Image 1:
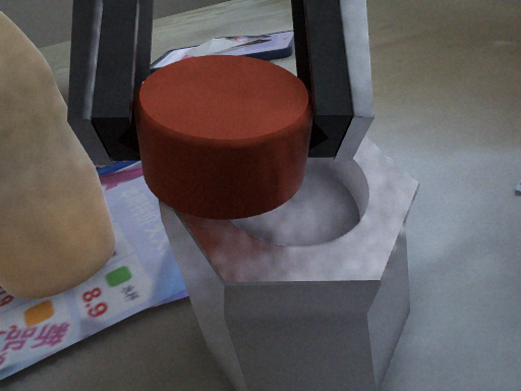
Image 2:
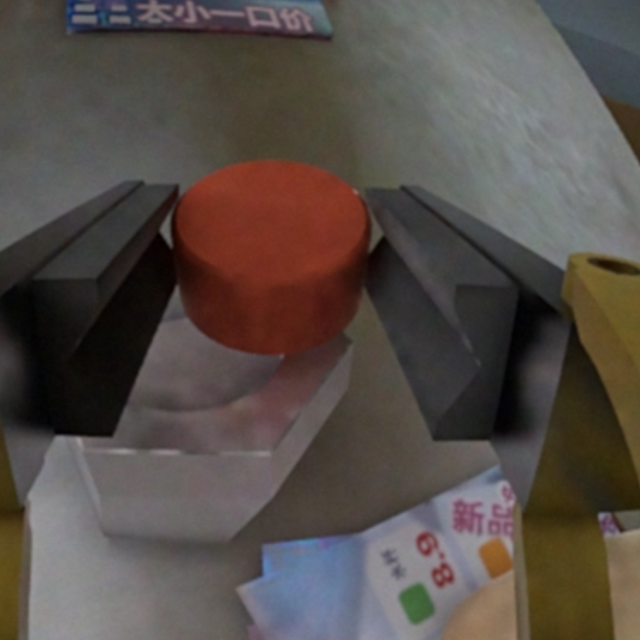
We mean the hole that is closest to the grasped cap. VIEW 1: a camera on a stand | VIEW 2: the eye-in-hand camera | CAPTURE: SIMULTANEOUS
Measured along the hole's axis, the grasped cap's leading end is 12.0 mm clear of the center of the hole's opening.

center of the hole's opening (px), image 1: (291, 182)
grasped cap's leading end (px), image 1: (225, 163)
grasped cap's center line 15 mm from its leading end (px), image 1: (225, 111)
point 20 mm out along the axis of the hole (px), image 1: (299, 126)
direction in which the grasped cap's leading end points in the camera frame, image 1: [-0.05, 0.75, 0.66]
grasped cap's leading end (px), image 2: (271, 283)
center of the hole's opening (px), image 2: (189, 339)
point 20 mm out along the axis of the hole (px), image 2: (181, 267)
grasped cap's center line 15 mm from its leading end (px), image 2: (271, 231)
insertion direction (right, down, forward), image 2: [0.00, 0.70, 0.71]
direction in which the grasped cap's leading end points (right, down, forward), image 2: [0.00, 0.61, 0.79]
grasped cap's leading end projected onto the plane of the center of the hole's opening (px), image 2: (271, 325)
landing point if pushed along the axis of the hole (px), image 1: (224, 195)

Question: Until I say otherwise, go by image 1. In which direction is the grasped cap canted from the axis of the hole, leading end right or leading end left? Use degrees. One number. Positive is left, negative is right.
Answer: -1

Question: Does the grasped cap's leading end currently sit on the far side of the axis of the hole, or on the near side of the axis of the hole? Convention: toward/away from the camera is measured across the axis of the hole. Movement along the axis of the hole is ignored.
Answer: near side

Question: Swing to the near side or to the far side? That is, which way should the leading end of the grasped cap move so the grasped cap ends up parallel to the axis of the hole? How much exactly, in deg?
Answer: 7° to the far side

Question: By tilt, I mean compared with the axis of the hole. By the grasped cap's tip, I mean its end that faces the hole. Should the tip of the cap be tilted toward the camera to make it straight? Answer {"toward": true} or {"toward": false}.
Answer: {"toward": false}

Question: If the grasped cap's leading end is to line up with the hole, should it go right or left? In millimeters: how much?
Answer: 17.7 mm right

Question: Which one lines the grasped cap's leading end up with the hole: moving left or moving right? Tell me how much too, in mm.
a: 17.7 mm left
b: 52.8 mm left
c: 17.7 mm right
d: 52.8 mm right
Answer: c
